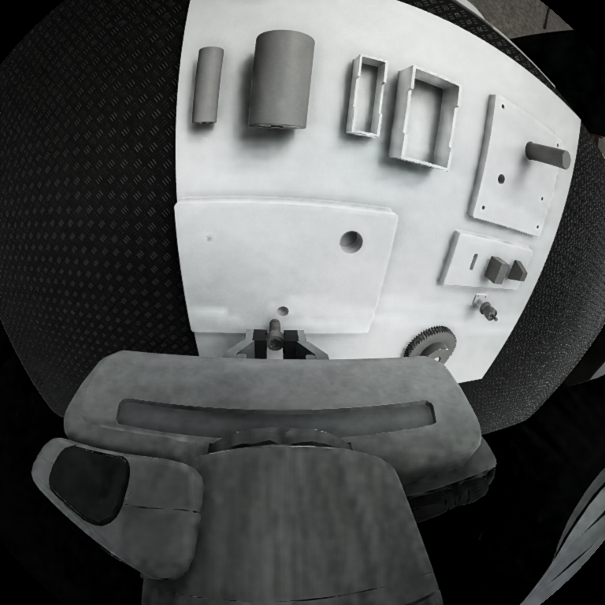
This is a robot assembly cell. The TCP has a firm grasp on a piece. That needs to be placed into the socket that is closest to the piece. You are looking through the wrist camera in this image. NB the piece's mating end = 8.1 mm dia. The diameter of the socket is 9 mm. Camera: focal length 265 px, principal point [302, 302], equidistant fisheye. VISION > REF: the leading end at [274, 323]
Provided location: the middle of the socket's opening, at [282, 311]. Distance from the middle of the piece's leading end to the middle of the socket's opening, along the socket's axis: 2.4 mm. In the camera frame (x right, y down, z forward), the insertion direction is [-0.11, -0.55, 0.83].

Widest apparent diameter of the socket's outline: 12 px
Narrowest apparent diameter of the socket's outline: 10 px
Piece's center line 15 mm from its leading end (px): [275, 333]
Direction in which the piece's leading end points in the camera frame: [-0.10, -0.42, 0.90]
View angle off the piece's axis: 29.2 deg
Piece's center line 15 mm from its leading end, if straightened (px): [275, 336]
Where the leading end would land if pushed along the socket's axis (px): [274, 321]
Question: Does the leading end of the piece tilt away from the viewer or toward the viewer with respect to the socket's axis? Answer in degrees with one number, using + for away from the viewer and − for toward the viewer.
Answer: 9.0
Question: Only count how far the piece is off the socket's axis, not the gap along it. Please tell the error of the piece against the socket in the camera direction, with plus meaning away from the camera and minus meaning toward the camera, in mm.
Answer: +9.2 mm
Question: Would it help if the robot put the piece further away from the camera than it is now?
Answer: No
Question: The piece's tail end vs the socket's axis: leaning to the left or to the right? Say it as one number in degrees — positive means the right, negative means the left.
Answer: -0.5
